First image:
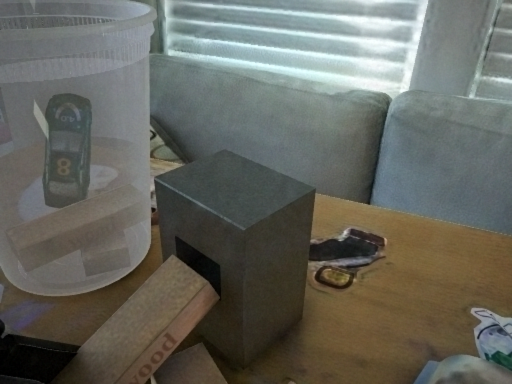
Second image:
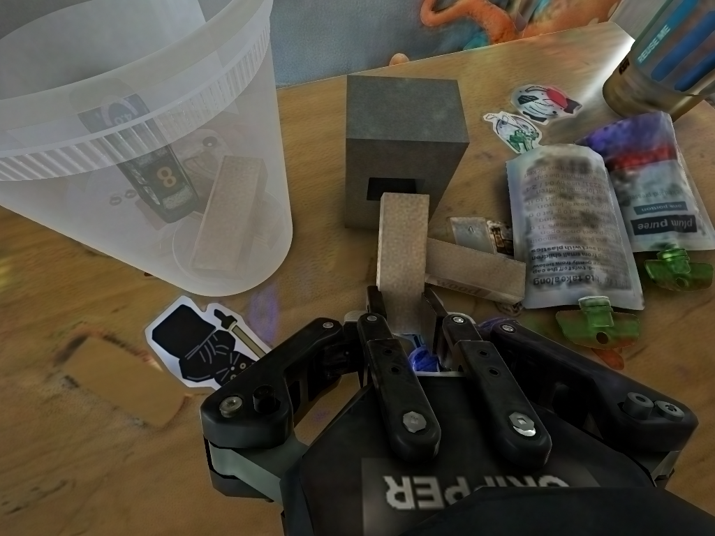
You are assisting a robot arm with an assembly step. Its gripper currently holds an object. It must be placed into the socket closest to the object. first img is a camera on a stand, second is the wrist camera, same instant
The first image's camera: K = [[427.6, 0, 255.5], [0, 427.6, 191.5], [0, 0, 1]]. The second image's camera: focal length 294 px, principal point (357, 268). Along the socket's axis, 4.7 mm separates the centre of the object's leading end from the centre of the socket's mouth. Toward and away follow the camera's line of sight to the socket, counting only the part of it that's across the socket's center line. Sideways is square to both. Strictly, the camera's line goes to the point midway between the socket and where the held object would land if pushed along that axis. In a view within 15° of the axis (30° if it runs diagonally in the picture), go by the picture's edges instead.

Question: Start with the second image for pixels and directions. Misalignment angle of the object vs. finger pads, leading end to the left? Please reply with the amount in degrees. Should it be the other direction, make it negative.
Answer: -1
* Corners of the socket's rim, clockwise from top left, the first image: (174, 234), (220, 265), (221, 301), (177, 269)
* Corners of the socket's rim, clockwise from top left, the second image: (369, 177), (426, 179), (417, 201), (366, 200)
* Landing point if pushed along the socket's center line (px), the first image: (204, 270)
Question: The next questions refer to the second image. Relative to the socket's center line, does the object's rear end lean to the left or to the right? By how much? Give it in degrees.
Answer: Left, 7°
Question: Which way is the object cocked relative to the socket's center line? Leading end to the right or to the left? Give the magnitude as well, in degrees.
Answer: Right, 7°
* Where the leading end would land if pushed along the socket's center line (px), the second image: (403, 189)
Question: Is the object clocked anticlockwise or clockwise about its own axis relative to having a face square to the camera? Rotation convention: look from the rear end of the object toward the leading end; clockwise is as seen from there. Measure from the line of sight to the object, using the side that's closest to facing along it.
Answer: Clockwise
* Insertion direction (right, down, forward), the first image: [0.68, -0.35, 0.64]
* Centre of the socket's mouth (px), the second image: (394, 190)
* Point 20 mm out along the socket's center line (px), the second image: (396, 220)
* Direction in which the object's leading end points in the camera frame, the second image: [0.05, -1.00, -0.04]
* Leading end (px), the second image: (404, 195)
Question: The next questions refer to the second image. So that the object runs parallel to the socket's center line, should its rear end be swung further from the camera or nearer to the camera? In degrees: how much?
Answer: Nearer, 24°
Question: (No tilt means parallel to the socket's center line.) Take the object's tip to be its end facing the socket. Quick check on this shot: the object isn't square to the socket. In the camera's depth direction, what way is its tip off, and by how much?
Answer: Toward the camera, 24°
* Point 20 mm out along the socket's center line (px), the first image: (160, 289)
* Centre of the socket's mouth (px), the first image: (197, 267)
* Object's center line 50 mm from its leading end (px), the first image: (107, 371)
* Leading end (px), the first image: (196, 275)
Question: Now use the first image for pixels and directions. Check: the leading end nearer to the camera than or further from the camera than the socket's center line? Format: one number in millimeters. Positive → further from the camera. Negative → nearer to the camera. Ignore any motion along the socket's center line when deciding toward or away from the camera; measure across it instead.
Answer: -4.3
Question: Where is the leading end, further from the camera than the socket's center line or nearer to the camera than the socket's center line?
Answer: Nearer
